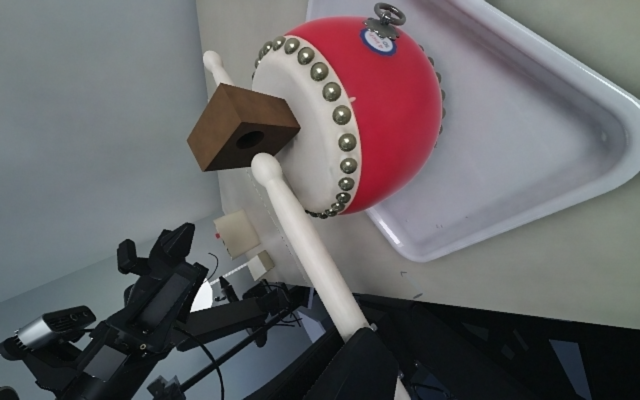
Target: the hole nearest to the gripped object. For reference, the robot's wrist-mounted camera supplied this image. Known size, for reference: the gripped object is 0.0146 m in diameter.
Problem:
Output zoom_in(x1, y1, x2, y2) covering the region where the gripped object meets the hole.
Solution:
zoom_in(180, 100, 330, 250)
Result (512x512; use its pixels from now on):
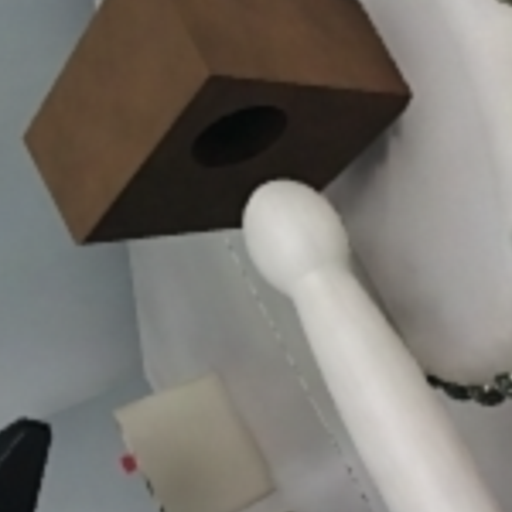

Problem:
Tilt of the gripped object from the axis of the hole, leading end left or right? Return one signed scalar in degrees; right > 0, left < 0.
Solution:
-1

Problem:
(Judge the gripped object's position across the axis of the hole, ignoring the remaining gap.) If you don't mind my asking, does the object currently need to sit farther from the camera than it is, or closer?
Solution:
closer

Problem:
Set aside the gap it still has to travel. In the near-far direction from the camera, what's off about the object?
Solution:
It's too far from the camera.

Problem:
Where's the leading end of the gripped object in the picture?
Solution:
(267, 186)

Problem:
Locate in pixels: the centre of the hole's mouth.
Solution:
(240, 137)

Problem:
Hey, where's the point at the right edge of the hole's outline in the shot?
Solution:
(287, 115)

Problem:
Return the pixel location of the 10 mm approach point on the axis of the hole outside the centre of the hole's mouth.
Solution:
(271, 194)

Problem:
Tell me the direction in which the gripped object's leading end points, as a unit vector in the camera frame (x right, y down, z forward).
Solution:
[-0.49, -0.86, 0.11]

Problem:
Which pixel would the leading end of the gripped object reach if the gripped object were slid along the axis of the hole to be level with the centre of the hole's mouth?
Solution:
(247, 151)

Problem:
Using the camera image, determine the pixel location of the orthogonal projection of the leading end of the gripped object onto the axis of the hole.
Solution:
(260, 174)

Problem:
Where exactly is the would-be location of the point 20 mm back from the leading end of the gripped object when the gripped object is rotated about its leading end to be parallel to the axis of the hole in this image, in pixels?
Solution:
(327, 298)
